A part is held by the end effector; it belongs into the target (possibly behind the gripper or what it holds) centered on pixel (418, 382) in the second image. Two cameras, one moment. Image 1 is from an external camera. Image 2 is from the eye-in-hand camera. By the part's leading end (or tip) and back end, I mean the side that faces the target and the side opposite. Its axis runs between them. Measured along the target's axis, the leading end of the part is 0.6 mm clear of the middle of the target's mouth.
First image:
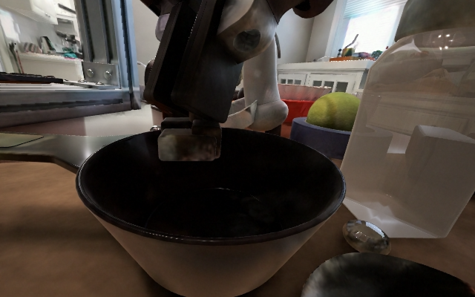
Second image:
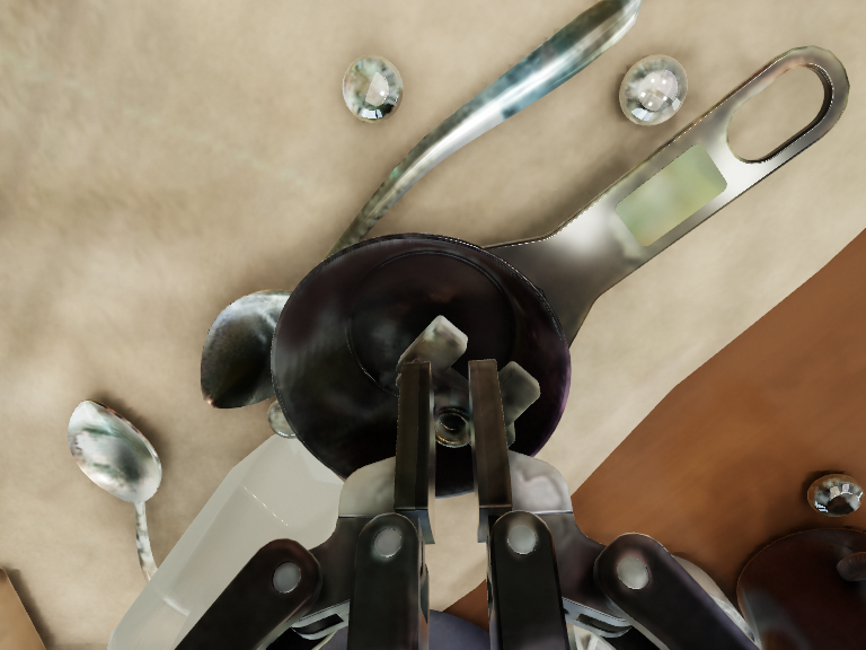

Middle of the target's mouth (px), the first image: (220, 152)
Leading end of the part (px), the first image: (188, 143)
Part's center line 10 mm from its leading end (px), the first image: (188, 120)
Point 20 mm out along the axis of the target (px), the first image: (223, 102)
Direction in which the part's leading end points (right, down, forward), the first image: [-0.10, 0.93, 0.34]
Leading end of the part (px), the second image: (471, 374)
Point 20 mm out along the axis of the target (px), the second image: (408, 420)
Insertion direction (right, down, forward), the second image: [0.10, -0.39, 0.91]
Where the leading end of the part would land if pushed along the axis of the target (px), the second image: (471, 373)
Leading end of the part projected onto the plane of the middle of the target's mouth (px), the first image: (188, 144)
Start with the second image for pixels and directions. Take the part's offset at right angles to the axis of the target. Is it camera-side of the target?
Yes.
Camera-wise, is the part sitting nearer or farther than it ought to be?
nearer
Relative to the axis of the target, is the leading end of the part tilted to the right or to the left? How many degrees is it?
Right, 1 deg
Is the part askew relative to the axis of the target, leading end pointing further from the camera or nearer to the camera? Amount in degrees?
0 deg
